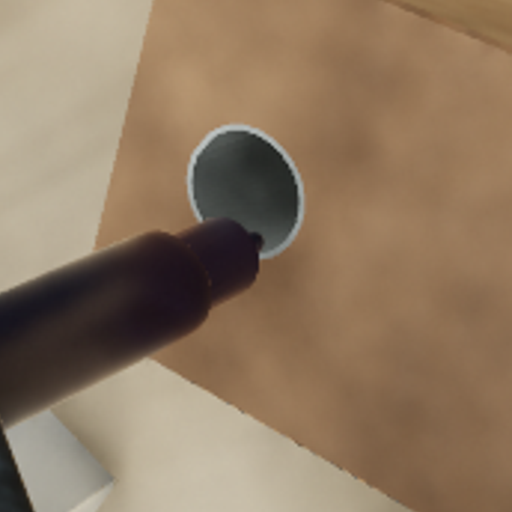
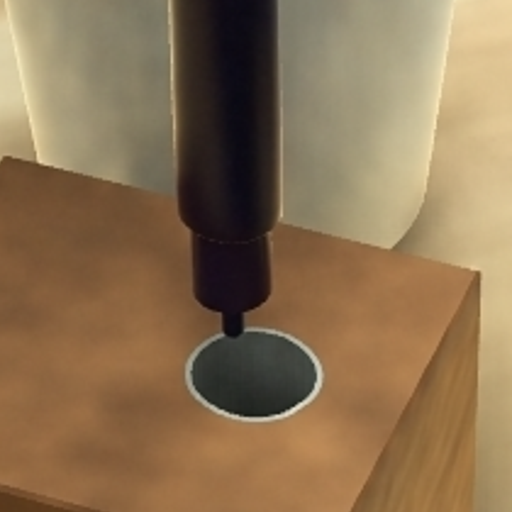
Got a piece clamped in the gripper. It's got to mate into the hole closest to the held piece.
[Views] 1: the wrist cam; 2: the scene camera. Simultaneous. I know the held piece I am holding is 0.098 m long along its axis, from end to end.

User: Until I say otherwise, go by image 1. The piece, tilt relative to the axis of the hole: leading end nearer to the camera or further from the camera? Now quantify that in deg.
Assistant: Further, 0.2 degrees
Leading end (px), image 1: (258, 239)
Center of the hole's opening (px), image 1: (244, 192)
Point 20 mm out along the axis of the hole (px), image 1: (145, 233)
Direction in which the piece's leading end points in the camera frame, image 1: [0.62, -0.31, 0.72]
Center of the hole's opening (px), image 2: (253, 373)
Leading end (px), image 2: (233, 336)
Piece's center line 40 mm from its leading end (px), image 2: (224, 62)
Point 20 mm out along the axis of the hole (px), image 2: (251, 242)
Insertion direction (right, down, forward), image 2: [0.00, 0.77, 0.63]
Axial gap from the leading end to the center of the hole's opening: 0.0013 m
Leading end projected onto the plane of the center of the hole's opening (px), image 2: (233, 344)
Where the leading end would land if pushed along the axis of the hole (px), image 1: (264, 237)
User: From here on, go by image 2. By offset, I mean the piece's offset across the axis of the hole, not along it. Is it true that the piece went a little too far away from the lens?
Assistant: Yes
